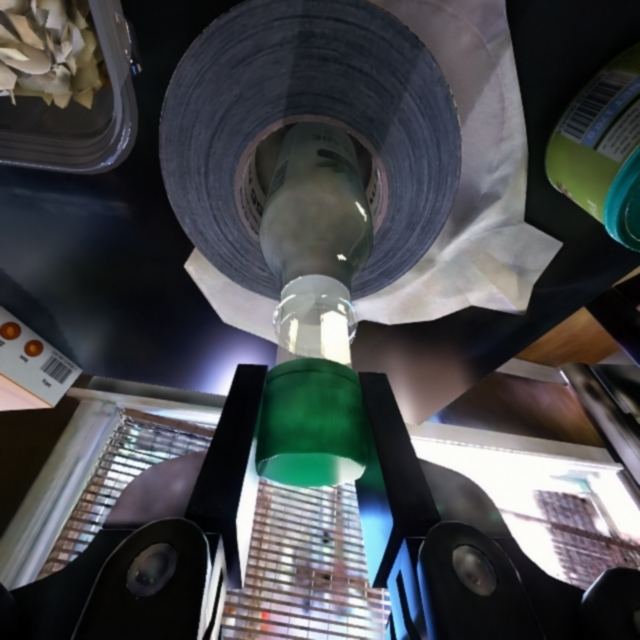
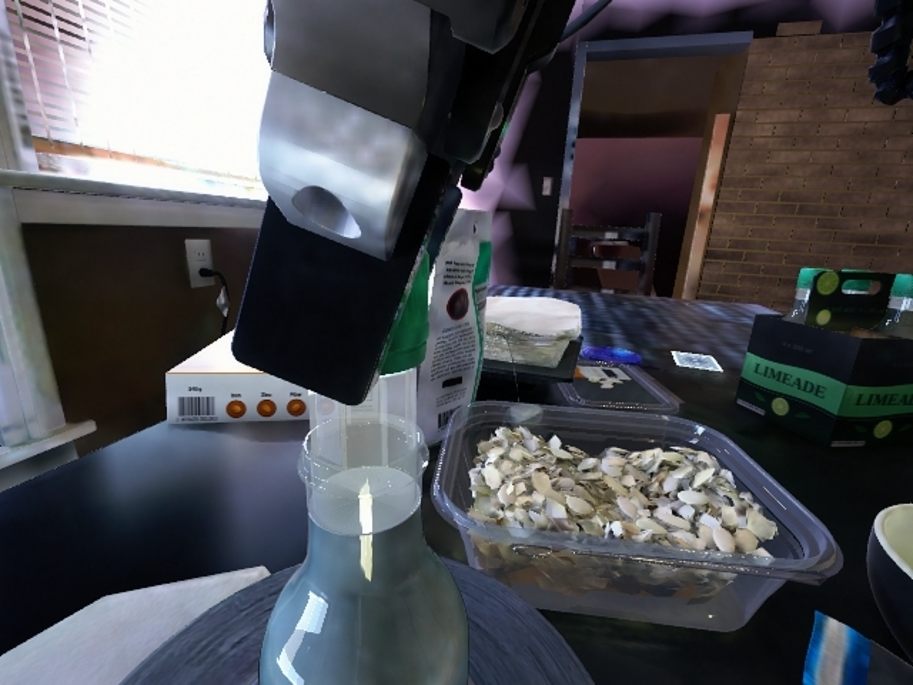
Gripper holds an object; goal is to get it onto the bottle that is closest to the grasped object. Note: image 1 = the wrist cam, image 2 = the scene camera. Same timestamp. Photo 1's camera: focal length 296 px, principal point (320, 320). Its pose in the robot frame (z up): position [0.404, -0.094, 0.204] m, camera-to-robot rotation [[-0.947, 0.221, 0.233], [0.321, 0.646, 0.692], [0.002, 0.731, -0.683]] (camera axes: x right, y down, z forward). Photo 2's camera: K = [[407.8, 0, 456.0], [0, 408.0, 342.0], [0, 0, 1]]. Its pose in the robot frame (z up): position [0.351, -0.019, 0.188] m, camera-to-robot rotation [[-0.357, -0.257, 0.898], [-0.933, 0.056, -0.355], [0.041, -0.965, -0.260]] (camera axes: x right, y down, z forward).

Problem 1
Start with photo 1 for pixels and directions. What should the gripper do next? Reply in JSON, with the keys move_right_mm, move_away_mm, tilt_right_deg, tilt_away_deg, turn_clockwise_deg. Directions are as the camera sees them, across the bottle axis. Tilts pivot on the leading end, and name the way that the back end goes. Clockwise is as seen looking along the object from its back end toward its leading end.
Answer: {"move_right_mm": 0.7, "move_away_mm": -0.7, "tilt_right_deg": 0, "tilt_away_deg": 1, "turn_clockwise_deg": 0}
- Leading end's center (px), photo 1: (312, 386)
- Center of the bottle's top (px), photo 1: (314, 380)
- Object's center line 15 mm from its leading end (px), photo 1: (310, 444)
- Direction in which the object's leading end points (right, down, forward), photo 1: [0.00, -0.72, 0.69]
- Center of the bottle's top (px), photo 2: (363, 363)
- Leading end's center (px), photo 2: (360, 355)
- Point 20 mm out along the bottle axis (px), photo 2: (361, 257)
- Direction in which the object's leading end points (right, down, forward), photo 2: [-0.05, 0.97, 0.25]
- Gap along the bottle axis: 1 mm
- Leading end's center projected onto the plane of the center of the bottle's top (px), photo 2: (360, 362)
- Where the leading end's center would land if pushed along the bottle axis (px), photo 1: (312, 381)
